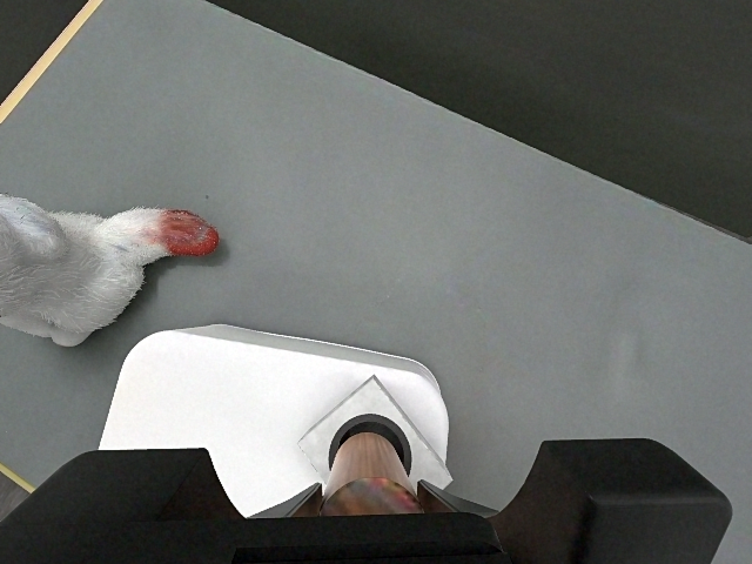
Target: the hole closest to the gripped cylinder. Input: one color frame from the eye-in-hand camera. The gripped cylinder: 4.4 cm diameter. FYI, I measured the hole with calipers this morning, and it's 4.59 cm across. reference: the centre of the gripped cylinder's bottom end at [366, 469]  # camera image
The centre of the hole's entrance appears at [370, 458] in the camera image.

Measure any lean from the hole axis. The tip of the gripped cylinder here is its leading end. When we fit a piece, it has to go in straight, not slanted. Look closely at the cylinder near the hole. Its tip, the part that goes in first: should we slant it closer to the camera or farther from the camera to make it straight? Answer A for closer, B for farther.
A

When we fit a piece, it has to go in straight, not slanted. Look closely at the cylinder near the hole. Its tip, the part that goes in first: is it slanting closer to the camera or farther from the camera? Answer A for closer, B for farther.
B

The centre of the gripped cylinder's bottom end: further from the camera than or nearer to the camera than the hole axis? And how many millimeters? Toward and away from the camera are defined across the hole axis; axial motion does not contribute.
further, 6 mm

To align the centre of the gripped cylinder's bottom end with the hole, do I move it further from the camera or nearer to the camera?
nearer

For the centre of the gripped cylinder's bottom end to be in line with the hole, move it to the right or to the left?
right

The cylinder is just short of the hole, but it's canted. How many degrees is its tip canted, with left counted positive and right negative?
+3°
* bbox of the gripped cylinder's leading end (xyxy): [333, 432, 399, 508]
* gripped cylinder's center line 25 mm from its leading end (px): [367, 481]
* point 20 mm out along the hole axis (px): [368, 470]
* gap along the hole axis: 3 mm
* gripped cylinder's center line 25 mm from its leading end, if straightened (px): [364, 486]
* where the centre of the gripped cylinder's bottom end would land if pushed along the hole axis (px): [366, 467]
